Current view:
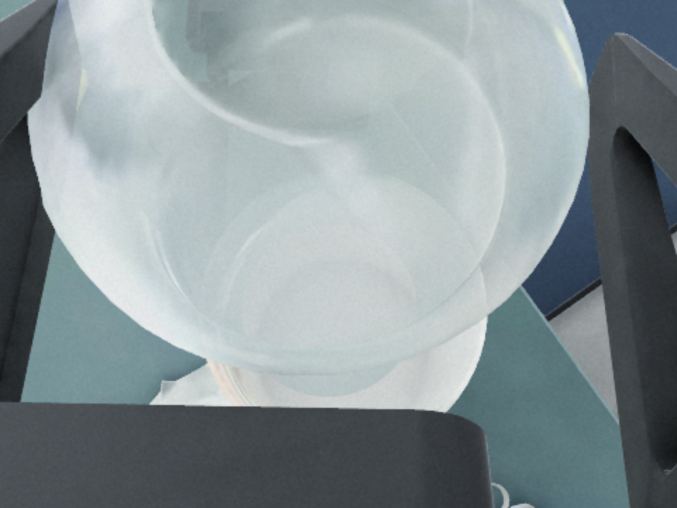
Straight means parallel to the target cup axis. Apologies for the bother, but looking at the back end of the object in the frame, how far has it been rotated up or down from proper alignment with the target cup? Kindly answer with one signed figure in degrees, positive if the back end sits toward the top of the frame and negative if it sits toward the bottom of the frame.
+5°
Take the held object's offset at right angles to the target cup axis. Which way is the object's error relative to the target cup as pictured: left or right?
Left
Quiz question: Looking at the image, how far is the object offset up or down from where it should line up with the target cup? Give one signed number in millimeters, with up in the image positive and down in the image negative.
-1.7 mm
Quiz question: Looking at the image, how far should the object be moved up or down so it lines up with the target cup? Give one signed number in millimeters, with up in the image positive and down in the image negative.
+1.7 mm
